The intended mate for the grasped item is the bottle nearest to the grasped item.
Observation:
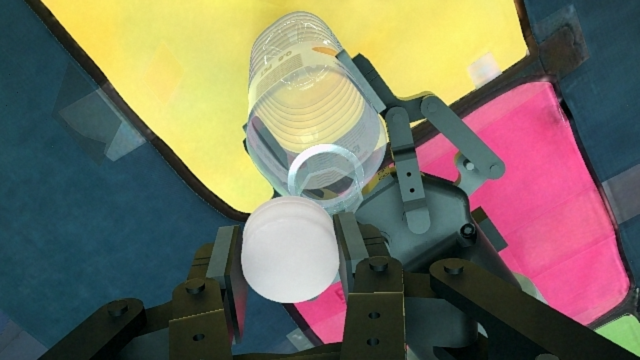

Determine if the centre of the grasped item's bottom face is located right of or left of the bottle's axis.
left
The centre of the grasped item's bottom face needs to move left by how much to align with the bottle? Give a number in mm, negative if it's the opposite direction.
-17
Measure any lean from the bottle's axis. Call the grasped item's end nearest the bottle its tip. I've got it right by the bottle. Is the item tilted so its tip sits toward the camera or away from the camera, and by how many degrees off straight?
Tip away from the camera, 4.4°
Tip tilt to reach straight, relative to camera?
4.4° toward the camera.
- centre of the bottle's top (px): (329, 197)
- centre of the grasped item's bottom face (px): (289, 237)
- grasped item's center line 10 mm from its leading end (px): (290, 252)
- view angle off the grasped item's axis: 28.5 deg
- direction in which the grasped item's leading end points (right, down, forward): [-0.07, -0.39, 0.92]
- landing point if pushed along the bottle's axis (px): (285, 200)
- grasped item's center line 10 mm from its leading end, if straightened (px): (291, 254)
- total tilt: 4.5 deg
